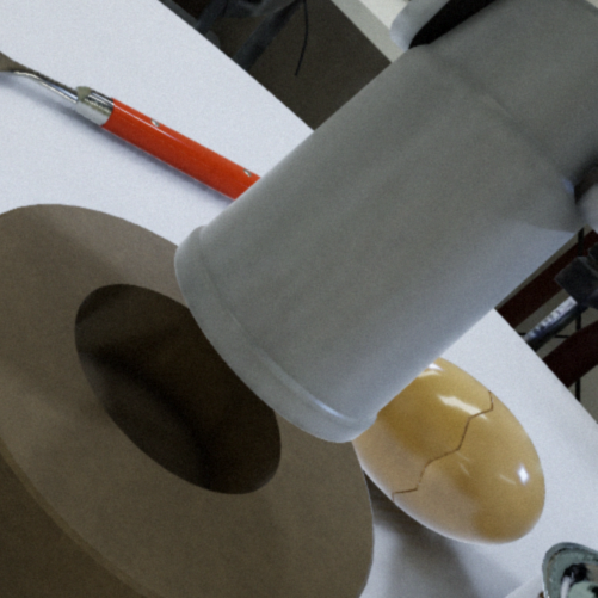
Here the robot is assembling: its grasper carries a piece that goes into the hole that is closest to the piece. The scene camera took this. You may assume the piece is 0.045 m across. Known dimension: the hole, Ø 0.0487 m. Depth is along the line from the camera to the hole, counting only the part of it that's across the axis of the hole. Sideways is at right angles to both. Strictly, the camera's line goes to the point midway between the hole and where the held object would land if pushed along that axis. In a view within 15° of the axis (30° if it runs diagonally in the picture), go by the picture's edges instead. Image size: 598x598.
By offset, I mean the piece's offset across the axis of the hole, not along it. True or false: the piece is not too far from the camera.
True

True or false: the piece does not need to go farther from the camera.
False

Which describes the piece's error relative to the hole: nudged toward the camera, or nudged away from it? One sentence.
It's nudged toward the camera.

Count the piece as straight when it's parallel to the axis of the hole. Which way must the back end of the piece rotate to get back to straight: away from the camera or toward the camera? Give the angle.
Toward the camera, 7°

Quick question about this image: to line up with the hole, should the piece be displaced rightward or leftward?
It should be displaced leftward.

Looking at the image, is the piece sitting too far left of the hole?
No

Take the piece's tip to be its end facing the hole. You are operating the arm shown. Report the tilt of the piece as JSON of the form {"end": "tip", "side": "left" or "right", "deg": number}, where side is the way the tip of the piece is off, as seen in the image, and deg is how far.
{"end": "tip", "side": "left", "deg": 3}

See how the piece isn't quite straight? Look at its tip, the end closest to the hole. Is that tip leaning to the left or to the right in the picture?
Left

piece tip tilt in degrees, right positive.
-3
